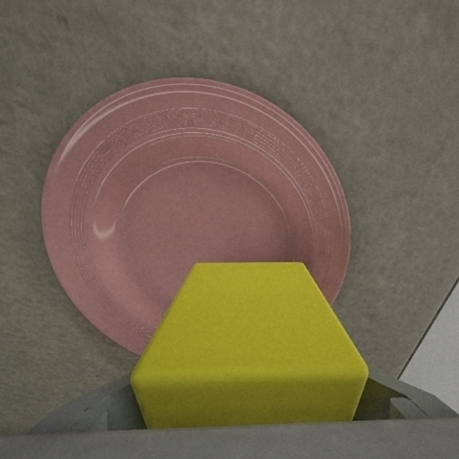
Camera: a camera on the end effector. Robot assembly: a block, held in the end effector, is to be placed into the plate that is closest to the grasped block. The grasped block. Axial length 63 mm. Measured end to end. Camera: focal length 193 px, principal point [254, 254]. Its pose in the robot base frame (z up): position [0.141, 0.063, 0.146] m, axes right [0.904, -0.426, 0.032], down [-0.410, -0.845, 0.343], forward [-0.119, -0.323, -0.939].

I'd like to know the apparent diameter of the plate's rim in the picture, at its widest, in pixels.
306
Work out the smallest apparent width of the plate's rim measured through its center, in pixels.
274
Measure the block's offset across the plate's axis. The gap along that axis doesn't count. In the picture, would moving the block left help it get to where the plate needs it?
Yes
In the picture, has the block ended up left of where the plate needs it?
No
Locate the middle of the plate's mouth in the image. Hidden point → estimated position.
[202, 262]
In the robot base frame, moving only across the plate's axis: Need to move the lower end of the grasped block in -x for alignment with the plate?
Yes
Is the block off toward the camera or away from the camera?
away from the camera
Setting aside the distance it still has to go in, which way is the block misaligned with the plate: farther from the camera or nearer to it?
Farther
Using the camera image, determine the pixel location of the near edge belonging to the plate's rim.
[234, 92]
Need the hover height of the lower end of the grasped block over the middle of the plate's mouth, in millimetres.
24.0
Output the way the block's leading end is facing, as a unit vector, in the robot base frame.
[0.01, 0.05, -1.00]
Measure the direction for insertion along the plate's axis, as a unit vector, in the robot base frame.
[0.00, 0.00, -1.00]
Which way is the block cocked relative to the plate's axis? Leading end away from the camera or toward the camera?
Toward
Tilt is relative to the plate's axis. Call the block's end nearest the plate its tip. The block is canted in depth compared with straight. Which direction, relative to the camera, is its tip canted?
Toward the camera
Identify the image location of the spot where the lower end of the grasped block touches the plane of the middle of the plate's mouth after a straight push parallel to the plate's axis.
[249, 286]
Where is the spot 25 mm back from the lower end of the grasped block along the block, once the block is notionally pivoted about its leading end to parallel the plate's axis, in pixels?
[249, 338]
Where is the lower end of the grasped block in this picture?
[249, 306]
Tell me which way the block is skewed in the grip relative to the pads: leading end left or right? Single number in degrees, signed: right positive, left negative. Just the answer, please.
0
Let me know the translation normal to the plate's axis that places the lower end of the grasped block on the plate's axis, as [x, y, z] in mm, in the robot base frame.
[-19.9, 30.5, 0.0]
